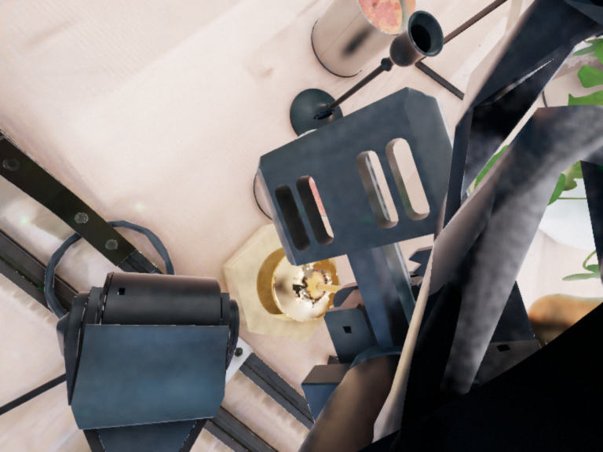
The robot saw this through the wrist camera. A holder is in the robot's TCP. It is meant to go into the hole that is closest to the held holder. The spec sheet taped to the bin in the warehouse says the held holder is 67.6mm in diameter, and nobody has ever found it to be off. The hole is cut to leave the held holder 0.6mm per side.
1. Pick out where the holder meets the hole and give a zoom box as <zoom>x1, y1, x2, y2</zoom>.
<zoom>220, 210, 370, 360</zoom>
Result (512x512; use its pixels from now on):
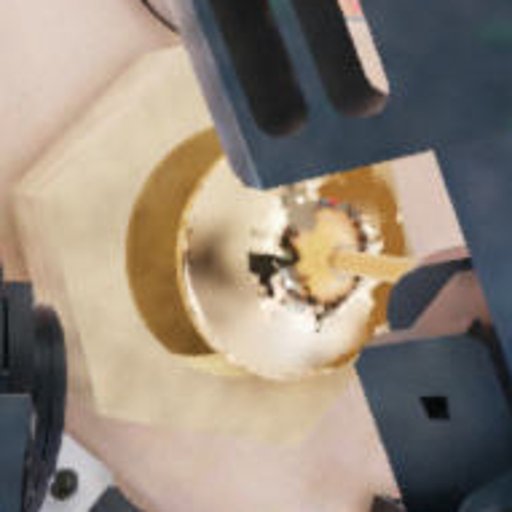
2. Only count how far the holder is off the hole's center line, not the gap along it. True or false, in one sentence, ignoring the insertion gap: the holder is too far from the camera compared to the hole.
True, it is too far from the camera.
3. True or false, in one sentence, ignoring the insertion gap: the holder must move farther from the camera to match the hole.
False, it must not move farther from the camera.
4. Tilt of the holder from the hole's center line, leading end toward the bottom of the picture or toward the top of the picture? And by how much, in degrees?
Down, 1°
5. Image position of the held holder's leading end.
(291, 252)
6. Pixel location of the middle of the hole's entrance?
(247, 247)
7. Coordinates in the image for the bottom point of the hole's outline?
(220, 375)
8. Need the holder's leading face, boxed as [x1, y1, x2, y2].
[176, 130, 398, 378]
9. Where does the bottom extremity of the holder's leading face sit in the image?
(267, 377)
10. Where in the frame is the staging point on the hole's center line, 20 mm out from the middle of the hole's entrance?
(277, 254)
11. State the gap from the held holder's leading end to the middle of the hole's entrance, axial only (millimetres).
1 mm
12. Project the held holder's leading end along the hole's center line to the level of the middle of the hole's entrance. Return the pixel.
(290, 252)
